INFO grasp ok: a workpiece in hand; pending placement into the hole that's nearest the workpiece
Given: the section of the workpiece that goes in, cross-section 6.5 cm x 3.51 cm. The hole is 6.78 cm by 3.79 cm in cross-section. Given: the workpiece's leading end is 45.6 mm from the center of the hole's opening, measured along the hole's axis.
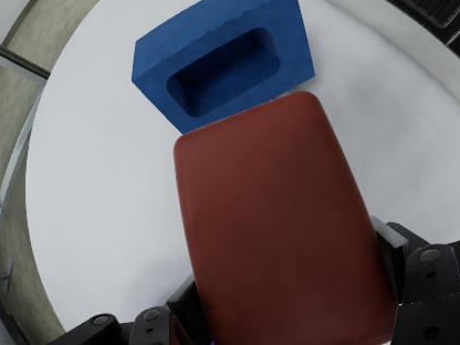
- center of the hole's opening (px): [226, 74]
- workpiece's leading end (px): [246, 125]
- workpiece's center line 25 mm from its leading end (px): [261, 177]
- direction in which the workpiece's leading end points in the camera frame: [-0.27, -0.84, 0.46]
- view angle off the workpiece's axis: 59°
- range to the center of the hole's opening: 14.3 cm
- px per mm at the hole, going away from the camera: 1.4
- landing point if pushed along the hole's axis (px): [220, 73]

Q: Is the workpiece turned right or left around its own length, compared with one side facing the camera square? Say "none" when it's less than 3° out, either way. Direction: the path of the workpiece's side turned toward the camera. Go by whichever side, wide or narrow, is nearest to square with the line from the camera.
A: left

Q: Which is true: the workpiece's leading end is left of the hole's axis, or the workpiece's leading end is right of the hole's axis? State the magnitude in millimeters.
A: 3 mm left

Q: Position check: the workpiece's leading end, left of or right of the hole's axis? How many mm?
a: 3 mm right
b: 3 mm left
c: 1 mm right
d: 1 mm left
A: b

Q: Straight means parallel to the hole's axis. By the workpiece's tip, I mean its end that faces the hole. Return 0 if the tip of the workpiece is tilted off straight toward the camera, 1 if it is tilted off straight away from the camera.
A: 0

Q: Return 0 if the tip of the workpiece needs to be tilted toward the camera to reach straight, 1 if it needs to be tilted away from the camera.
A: 1

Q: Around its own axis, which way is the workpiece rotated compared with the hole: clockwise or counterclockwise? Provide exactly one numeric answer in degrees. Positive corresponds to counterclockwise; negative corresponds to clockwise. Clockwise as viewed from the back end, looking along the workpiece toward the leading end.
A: -1

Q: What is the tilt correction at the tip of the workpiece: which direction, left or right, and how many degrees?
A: Left, 11°

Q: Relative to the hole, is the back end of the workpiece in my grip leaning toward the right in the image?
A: No
